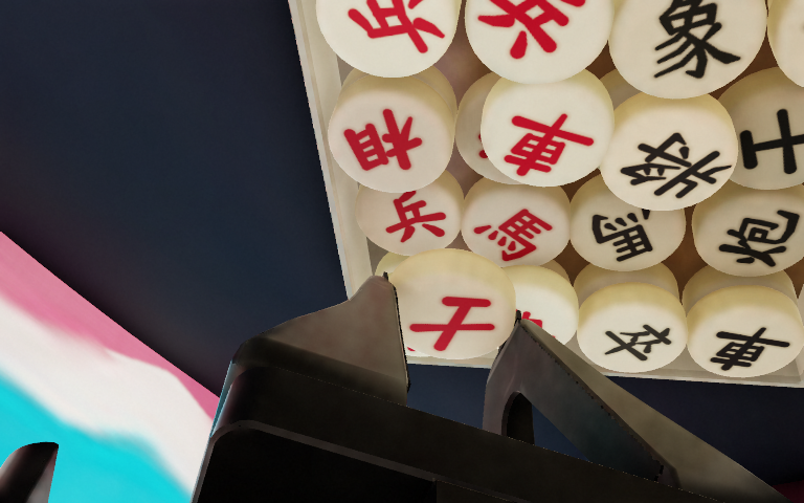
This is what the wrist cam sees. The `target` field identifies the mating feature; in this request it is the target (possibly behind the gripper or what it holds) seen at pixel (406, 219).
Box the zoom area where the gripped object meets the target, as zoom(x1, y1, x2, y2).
zoom(290, 0, 690, 400)
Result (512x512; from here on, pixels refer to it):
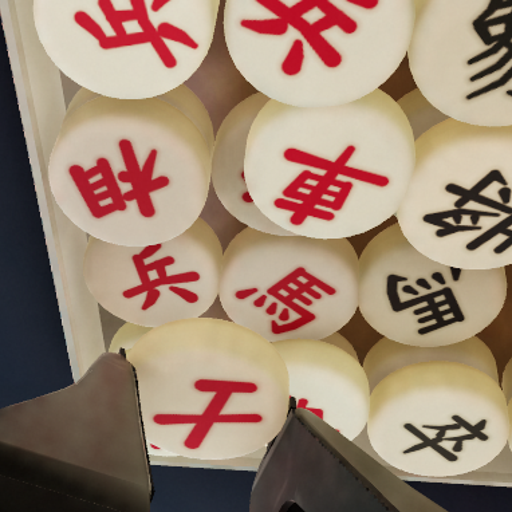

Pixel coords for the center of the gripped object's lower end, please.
(207, 369)

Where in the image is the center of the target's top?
(149, 281)

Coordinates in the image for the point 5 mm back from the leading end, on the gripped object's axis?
(204, 393)

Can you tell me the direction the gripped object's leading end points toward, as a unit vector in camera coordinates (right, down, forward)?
[0.13, -0.71, 0.69]

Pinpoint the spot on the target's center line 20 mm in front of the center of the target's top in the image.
(133, 356)

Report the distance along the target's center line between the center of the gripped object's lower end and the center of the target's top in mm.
28 mm

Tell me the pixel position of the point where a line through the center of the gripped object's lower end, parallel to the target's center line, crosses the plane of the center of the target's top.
(223, 258)

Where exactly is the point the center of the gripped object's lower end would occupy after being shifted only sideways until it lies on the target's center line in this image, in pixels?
(125, 391)

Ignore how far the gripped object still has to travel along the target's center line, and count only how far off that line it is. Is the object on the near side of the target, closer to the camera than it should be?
Yes

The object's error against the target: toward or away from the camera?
Toward
